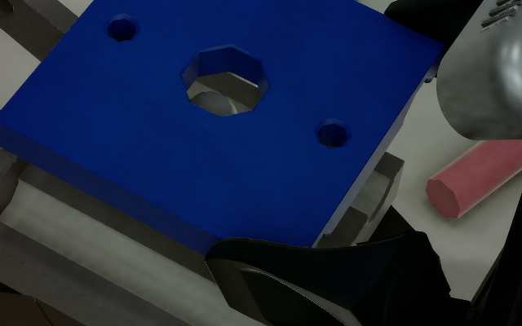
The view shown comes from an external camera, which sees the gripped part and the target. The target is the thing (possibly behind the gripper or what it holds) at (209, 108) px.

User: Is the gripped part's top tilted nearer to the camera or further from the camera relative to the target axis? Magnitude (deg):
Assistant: 1° further
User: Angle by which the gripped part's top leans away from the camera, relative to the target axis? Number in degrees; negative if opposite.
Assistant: 1
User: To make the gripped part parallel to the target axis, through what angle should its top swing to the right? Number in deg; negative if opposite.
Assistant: 0
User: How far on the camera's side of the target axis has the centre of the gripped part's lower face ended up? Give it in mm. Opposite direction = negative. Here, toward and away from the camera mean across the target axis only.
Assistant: 0.6
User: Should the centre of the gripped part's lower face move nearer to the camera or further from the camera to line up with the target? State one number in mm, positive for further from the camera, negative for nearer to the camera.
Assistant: 0.6
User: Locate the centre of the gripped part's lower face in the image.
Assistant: x=223, y=106
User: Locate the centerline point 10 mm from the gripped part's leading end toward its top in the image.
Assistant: x=225, y=84
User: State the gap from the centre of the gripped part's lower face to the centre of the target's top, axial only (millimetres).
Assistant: 2.2
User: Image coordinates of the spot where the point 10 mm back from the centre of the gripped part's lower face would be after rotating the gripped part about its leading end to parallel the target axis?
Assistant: x=224, y=85
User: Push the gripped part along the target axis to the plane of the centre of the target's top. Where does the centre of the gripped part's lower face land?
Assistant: x=223, y=111
